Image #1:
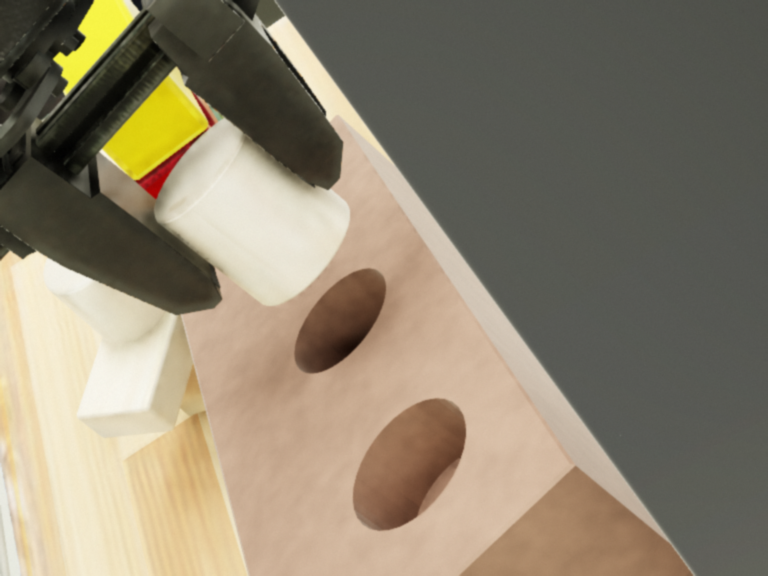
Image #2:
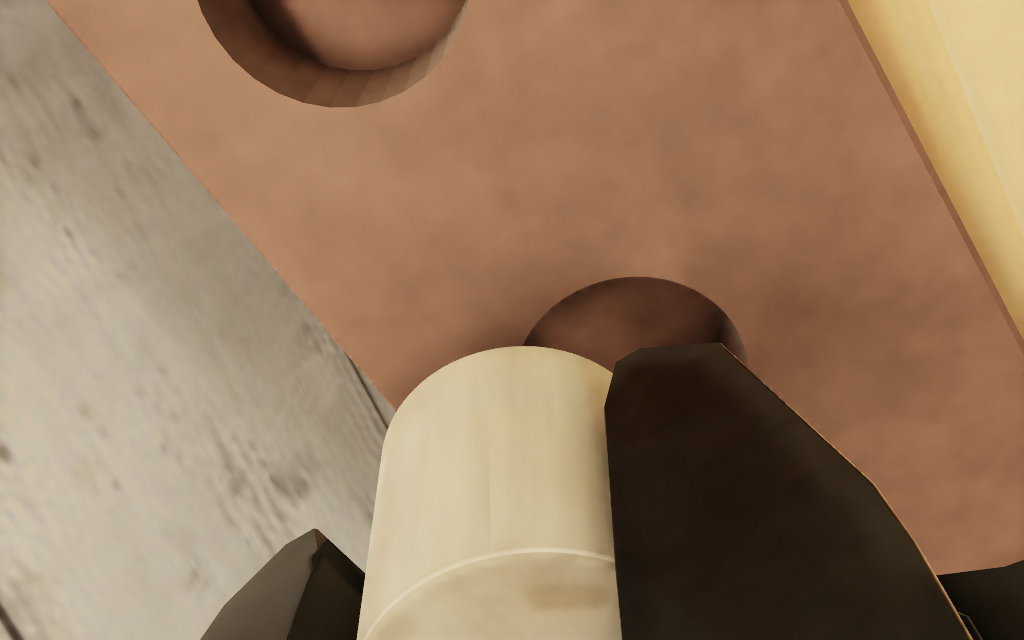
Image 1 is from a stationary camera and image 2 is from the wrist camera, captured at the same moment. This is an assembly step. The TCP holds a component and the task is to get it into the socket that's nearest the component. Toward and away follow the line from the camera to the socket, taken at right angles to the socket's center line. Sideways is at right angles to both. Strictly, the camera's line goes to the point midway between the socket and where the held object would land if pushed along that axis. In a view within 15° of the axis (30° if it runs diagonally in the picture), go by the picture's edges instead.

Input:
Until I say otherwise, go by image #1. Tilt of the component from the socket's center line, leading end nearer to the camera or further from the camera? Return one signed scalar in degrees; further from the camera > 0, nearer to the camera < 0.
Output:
-2.2
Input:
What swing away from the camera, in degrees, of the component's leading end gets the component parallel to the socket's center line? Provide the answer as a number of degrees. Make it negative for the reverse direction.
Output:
2.2
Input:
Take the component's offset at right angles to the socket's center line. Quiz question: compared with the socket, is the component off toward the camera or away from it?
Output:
Toward it
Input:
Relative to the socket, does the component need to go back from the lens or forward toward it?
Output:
Back from the lens, 13.2 mm.
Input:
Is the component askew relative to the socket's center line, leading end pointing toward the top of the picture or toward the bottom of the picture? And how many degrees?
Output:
0.0°
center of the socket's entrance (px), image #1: (339, 320)
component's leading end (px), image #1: (304, 253)
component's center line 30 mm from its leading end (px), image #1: (199, 167)
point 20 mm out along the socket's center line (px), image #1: (278, 271)
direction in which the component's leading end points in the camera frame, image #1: [0.69, 0.57, 0.45]
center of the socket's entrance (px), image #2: (630, 383)
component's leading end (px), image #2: (520, 464)
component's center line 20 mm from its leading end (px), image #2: (529, 601)
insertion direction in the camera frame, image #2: [0.00, -0.44, 0.90]
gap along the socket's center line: 24.0 mm
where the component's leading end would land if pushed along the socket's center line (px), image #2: (518, 353)
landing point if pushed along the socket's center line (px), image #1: (379, 314)
